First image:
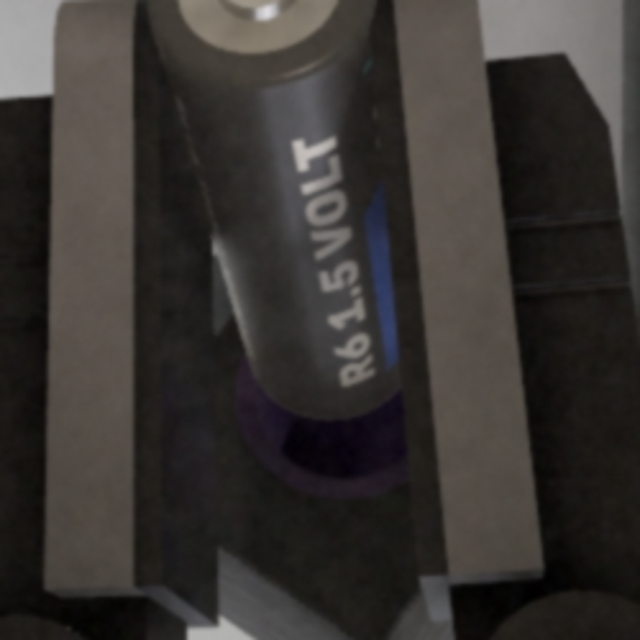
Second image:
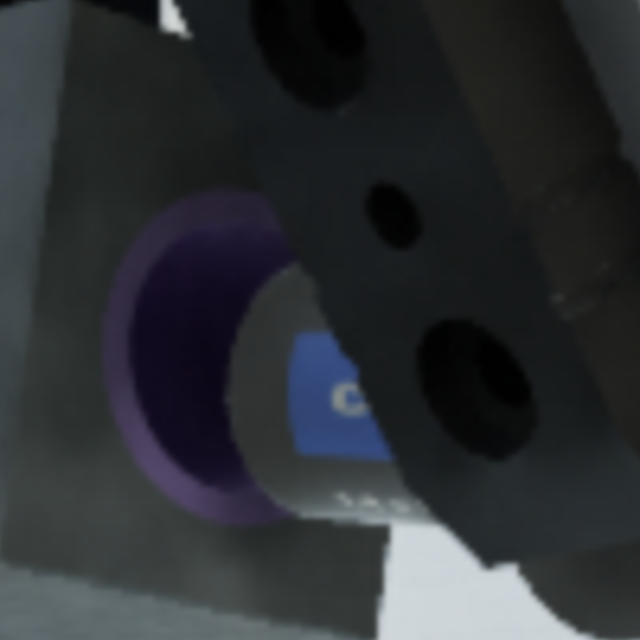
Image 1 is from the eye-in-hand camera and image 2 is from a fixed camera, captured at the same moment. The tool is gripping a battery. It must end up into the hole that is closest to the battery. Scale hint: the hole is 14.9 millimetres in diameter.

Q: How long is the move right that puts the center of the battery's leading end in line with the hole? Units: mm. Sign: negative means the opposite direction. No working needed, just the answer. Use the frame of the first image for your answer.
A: 0.3

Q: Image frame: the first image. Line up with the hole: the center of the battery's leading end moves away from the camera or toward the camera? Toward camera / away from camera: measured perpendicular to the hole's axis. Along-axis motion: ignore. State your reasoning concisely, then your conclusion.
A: The first image: leading end at [332, 345], hole at [344, 391]
The second image: leading end at [317, 387], hole at [241, 357]
Let g be the gap along the axis, d the offset away from the first image's camera, and s the offset to the right in the first image
s ≈ -0.3 mm
In the first image it looks 3.8 mm out along the axis: 0.33 g + 0.94 d = 3.8
In the second image it looks 3.9 mm out along the axis: 0.61 g + 0.33 d - 0.72 s = 3.9
Solving: g = 4.8 mm, d = 2.4 mm
=> toward

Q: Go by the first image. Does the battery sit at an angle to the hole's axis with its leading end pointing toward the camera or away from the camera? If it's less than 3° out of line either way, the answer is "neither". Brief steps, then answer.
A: If it were straight, the battery would be seen about 21° from end-on
It's seen about 27° from end-on
Its tail end leans 27 - 21 = 6° away from the camera, so its leading end points toward the camera
=> toward
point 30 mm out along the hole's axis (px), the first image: [318, 249]
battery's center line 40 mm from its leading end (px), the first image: [275, 66]
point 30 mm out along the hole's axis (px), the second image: [622, 312]
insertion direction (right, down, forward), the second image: [-0.67, -0.01, 0.75]
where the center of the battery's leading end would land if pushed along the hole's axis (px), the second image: [263, 393]
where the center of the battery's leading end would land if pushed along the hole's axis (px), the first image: [336, 365]
